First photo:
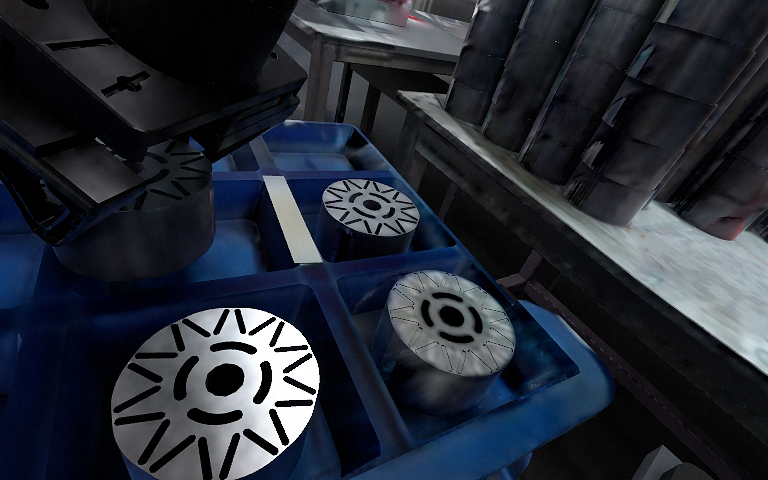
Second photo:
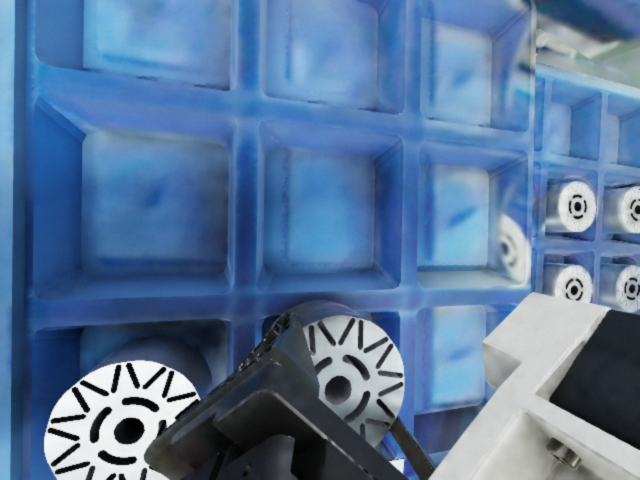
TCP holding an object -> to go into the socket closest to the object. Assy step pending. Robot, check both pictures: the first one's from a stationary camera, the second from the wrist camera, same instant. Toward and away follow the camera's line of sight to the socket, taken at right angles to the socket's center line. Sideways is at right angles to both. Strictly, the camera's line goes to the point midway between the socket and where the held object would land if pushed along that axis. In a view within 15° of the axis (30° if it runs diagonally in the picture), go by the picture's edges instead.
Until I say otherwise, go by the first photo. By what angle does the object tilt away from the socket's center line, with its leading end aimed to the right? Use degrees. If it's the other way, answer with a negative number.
1
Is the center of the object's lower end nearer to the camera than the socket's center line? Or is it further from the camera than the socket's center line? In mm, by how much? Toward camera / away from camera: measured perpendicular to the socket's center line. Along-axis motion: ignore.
Nearer, 10.4 mm
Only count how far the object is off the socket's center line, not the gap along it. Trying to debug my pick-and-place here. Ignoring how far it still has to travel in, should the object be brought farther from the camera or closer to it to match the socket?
Farther
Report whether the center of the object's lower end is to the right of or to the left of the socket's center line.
Left
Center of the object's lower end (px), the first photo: (141, 232)
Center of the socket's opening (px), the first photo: (192, 224)
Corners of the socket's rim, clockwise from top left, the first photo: (88, 182), (263, 179), (301, 268), (70, 300)
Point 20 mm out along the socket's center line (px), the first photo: (190, 196)
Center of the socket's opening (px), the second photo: (331, 392)
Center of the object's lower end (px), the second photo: (318, 358)
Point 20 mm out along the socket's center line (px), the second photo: (341, 410)
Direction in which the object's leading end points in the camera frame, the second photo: [-0.25, 0.01, 0.97]
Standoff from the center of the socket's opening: 4.8 mm
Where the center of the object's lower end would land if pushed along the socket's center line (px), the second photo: (316, 355)
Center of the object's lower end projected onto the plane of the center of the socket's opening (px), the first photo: (142, 239)
